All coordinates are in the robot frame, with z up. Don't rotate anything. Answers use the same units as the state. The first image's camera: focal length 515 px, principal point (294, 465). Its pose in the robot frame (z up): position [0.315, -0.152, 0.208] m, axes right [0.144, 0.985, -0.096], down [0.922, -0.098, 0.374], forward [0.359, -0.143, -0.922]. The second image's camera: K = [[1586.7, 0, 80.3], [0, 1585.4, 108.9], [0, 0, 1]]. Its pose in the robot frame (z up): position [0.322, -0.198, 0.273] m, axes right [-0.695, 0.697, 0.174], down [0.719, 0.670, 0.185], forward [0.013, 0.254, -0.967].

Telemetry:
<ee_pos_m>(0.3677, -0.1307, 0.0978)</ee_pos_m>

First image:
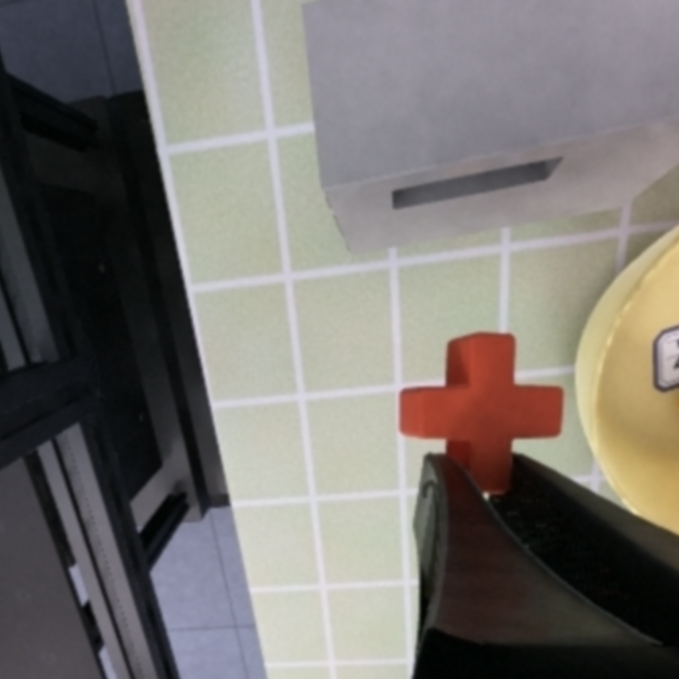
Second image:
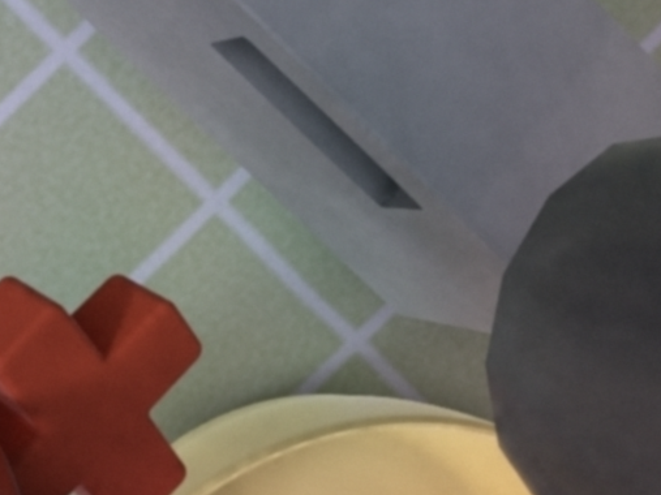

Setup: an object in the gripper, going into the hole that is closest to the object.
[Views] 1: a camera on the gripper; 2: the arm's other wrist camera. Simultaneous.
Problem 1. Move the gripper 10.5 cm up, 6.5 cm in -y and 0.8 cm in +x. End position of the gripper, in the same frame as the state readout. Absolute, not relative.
(0.3757, -0.1957, 0.2028)
